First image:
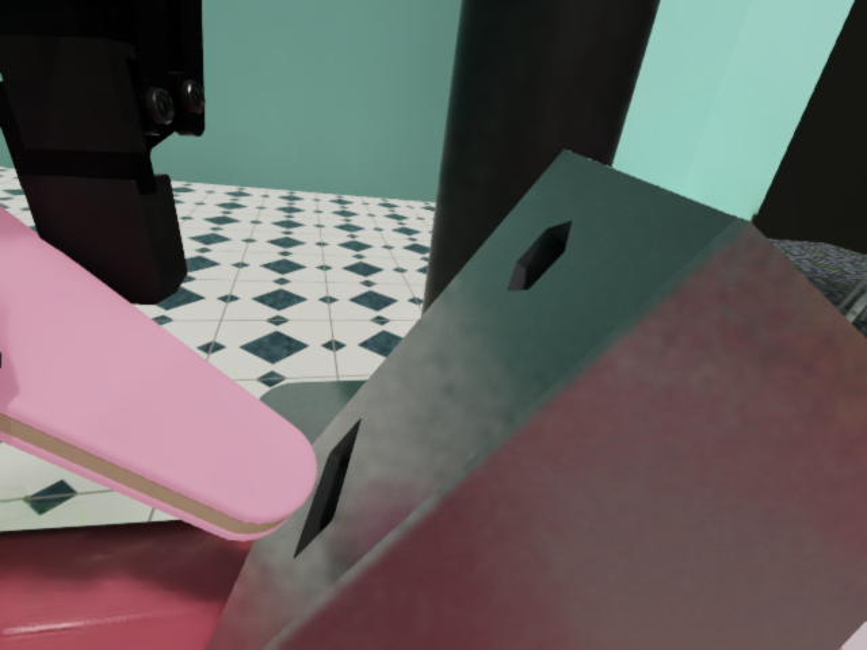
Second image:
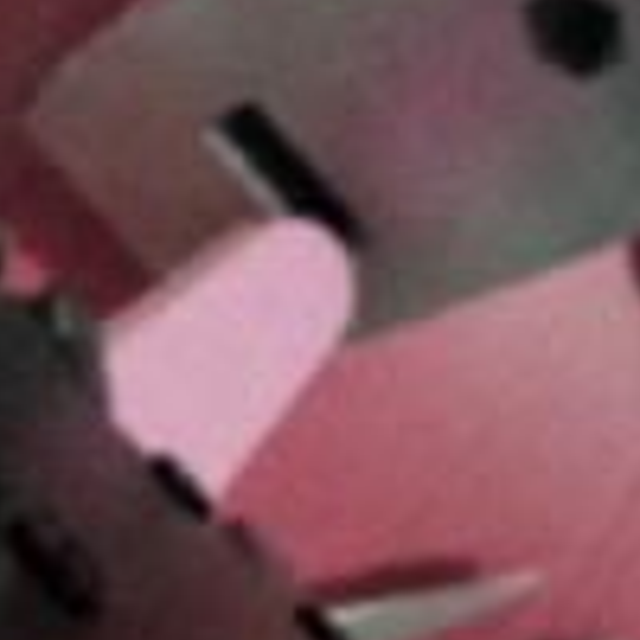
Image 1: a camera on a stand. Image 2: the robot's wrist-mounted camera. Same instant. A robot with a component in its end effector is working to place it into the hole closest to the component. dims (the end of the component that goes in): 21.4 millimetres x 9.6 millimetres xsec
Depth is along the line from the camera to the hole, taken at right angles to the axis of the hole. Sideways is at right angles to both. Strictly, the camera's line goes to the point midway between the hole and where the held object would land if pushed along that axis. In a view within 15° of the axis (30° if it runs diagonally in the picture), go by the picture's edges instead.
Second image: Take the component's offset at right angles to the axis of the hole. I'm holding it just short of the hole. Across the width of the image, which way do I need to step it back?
To the left.
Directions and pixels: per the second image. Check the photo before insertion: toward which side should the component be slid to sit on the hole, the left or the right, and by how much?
The left, 8.3 mm
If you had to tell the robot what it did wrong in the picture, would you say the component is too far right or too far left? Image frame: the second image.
I'd say it's too far right.
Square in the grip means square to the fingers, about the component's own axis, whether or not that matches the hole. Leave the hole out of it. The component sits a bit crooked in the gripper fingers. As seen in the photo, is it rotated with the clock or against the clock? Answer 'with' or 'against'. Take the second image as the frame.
with
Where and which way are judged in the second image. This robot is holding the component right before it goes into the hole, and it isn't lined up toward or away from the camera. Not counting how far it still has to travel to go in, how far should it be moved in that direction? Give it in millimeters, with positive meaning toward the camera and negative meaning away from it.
+0.7 mm
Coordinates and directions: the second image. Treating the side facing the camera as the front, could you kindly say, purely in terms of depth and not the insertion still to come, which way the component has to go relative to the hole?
Toward the front
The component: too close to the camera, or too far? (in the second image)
Too far
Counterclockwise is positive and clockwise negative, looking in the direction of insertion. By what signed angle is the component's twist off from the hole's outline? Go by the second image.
-9°
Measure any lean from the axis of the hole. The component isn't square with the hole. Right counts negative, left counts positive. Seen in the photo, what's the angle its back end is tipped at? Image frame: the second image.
5°
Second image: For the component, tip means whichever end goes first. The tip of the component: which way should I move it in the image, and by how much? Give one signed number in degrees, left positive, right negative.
5°
